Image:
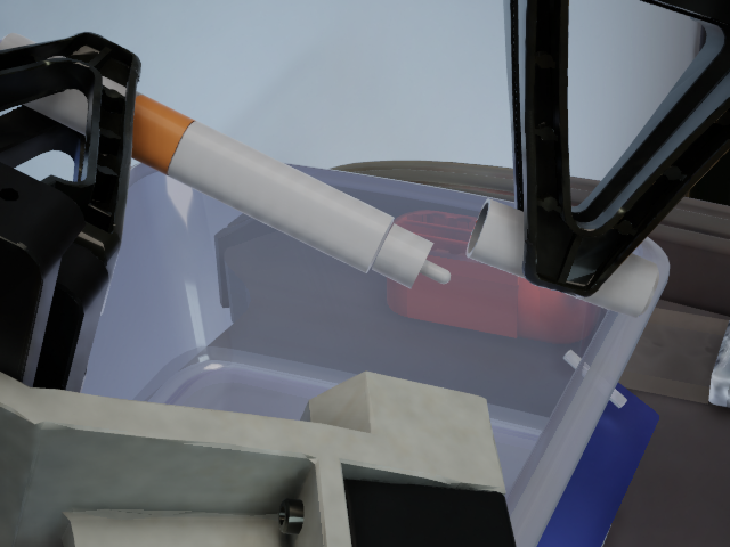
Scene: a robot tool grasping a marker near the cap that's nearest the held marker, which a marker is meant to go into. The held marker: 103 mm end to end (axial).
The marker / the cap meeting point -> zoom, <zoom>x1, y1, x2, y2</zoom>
<zoom>220, 140, 520, 440</zoom>
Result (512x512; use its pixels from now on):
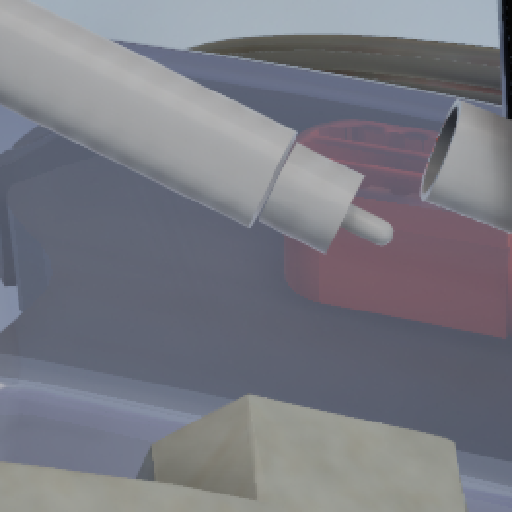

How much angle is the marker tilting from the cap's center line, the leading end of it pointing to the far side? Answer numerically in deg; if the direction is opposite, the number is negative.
-7

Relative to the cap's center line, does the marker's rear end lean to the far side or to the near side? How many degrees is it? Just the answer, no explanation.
Far side, 7 degrees

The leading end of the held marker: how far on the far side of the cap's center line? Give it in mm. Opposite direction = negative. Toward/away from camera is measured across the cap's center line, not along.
-1.4

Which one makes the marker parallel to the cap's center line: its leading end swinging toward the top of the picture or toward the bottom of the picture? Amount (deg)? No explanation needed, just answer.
Up, 6 degrees

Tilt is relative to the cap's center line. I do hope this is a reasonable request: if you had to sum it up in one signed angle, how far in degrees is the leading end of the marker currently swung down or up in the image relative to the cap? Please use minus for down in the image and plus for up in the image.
-6°
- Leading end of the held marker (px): (392, 238)
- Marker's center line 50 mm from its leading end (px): (14, 52)
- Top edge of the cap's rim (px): (457, 105)
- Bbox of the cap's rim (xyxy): [422, 106, 458, 193]
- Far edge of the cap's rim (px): (434, 148)
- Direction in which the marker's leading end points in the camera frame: [0.90, 0.44, -0.04]
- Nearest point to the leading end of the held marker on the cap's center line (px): (426, 144)
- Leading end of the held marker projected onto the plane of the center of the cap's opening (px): (407, 243)
